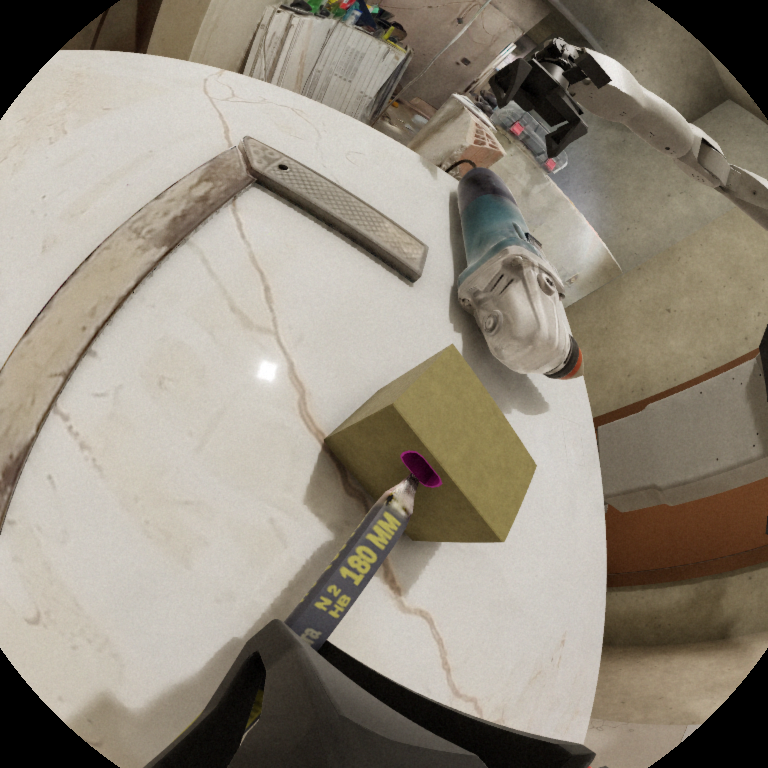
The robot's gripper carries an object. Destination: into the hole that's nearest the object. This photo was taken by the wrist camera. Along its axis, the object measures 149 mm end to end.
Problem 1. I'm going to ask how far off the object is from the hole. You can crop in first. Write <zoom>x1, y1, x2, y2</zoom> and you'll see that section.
<zoom>310, 440, 460, 590</zoom>
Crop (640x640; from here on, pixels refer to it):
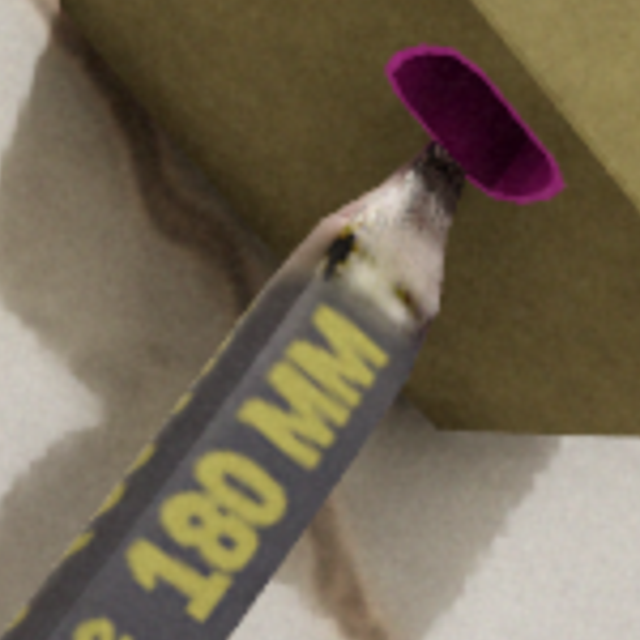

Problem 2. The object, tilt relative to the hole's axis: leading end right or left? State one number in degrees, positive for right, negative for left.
-4.0

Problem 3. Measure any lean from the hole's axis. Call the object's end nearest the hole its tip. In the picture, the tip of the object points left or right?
left

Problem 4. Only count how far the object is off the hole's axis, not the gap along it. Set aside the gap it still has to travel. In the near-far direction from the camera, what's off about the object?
It's too far from the camera.

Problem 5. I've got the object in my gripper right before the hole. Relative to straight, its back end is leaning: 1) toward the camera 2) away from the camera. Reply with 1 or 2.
2
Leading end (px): (448, 158)
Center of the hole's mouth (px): (473, 127)
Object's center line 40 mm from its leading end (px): (180, 545)
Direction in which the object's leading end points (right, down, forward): [0.53, -0.57, 0.63]
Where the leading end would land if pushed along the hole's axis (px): (457, 146)
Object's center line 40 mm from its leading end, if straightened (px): (152, 520)
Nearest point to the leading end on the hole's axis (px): (464, 139)
